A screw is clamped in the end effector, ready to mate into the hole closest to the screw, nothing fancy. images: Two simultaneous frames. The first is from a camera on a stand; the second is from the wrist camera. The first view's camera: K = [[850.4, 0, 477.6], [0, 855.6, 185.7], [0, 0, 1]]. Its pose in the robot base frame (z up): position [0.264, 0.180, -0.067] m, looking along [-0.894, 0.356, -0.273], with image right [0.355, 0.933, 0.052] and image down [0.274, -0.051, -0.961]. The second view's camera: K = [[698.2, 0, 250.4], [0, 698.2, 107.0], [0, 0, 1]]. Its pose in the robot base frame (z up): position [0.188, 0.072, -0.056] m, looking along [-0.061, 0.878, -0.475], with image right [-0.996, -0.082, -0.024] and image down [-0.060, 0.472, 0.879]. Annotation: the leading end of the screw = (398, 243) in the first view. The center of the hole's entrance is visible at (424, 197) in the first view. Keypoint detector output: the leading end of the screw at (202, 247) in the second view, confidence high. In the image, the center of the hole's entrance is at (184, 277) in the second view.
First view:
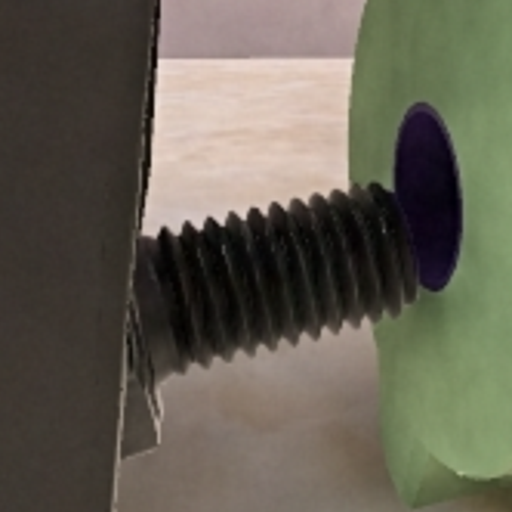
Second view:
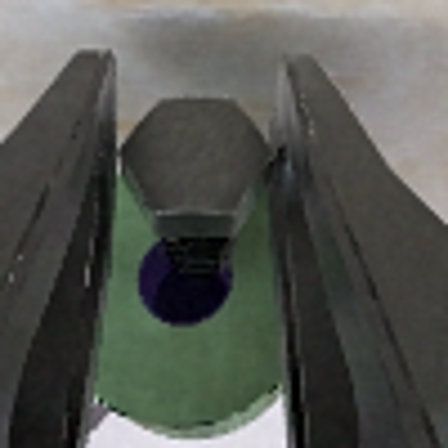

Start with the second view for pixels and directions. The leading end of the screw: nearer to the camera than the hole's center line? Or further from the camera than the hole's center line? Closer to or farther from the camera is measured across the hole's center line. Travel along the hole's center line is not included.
further
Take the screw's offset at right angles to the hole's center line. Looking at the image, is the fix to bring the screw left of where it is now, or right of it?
The fix is to bring it left.
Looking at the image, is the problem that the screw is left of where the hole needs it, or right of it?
It's right of it.
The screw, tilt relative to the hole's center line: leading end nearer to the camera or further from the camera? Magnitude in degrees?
8° nearer
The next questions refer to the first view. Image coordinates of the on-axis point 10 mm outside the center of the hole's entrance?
(321, 205)
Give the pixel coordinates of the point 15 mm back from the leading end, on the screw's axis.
(247, 280)
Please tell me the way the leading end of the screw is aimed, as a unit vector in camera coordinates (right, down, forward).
[0.91, -0.20, 0.36]
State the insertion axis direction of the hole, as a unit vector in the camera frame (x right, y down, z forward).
[0.91, -0.07, 0.42]
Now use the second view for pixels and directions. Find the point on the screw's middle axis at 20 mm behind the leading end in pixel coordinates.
(199, 195)
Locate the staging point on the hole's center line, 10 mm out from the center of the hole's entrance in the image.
(180, 262)
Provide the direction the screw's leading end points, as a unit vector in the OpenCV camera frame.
[-0.04, 0.60, 0.80]
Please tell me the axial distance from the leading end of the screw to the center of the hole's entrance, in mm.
1
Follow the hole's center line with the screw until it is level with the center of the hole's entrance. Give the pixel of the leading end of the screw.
(202, 249)
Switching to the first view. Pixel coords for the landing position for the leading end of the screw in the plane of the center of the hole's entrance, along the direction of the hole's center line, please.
(411, 242)
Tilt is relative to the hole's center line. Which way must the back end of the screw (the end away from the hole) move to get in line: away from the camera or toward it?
Toward it
